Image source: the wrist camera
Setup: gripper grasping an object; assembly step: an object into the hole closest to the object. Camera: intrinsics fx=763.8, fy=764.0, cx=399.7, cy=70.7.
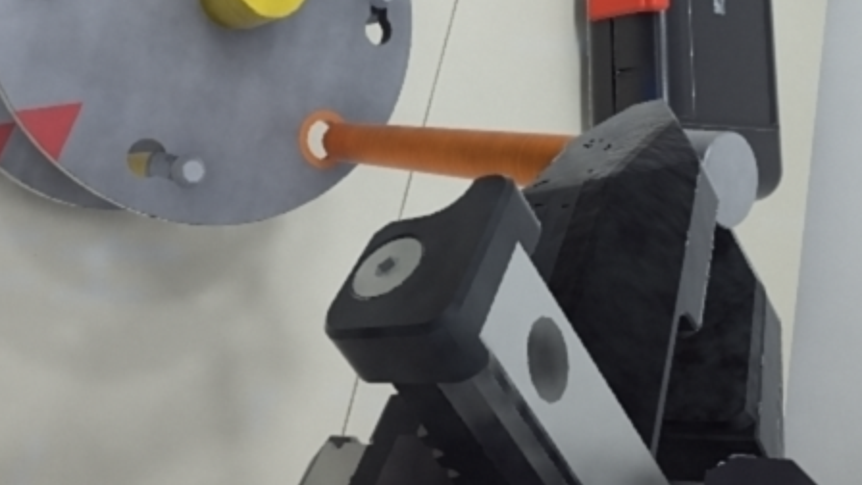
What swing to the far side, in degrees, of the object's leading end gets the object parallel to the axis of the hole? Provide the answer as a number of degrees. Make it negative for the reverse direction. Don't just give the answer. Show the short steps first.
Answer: Leading end at (333, 140)
50 mm back along its center line: (428, 150)
If it were straight, that would be at (431, 134)
The difference has a component of 3.6 px to the near side
At about 3.06 px/mm, that's 3.6 / 3.06 = 1.2 mm
Its rear end leans asin(1.2 / 50) = 1° that way, so its leading end points to the far side
So: -1

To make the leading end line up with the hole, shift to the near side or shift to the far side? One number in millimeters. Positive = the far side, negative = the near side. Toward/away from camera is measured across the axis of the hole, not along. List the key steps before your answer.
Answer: Leading end at (333, 140), hole at (325, 139)
Gap along the axis ≈ 2.5 mm
Pushed straight in, it lands at (330, 141)
Its miss has a component of 4.6 px to the far side
Scale that way ≈ 2.77 px/mm
Offset = 4.6 / 2.77 = 1.7 mm
So: -1.7
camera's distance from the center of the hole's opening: 24.2 cm
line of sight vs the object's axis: 29°
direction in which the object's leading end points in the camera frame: [-0.56, 0.03, 0.83]
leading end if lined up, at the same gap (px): (329, 139)
